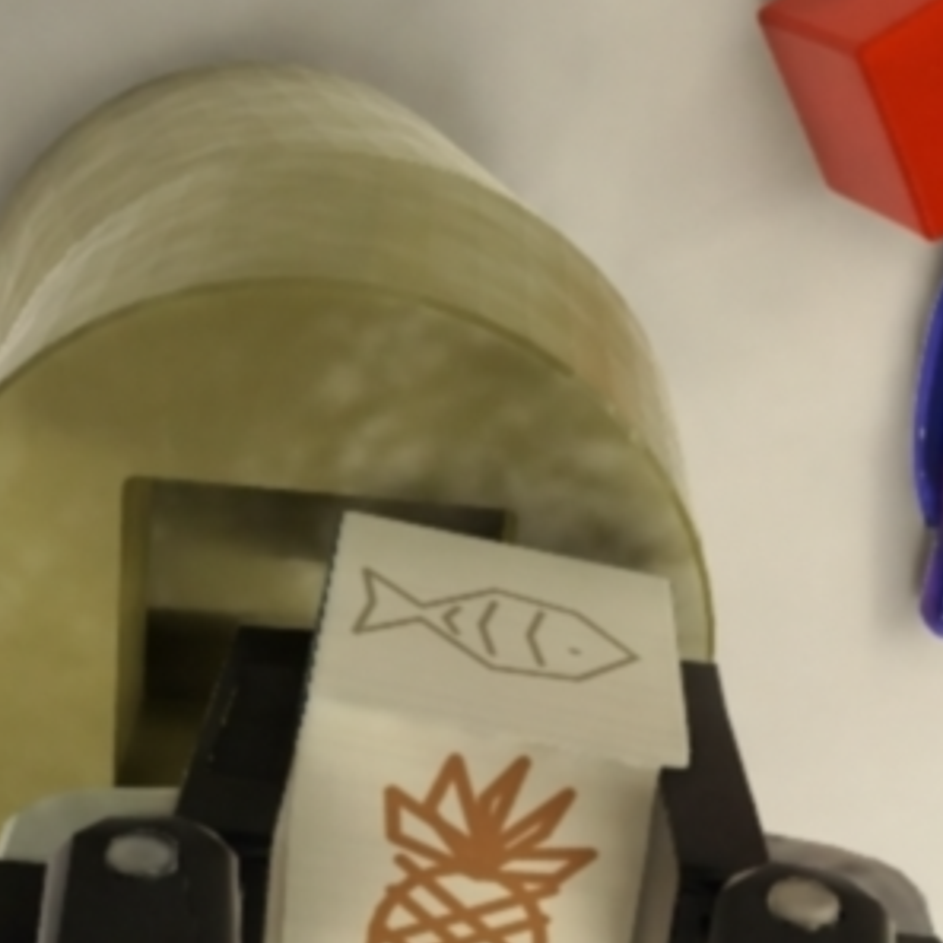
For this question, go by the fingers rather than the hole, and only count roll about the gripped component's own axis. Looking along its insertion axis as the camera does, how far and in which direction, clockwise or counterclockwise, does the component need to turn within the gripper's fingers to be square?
It needs to turn 7° counterclockwise in the fingers.
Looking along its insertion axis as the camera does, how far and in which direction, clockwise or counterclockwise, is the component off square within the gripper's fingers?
It's 7° clockwise off square in the fingers.
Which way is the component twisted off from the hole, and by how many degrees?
Clockwise, 7°
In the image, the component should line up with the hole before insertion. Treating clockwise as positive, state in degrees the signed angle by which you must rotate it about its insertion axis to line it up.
-7°
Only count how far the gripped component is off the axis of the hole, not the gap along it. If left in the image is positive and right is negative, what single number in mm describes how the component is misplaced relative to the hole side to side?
-15 mm
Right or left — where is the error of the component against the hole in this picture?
Right
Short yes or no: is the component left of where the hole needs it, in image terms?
No
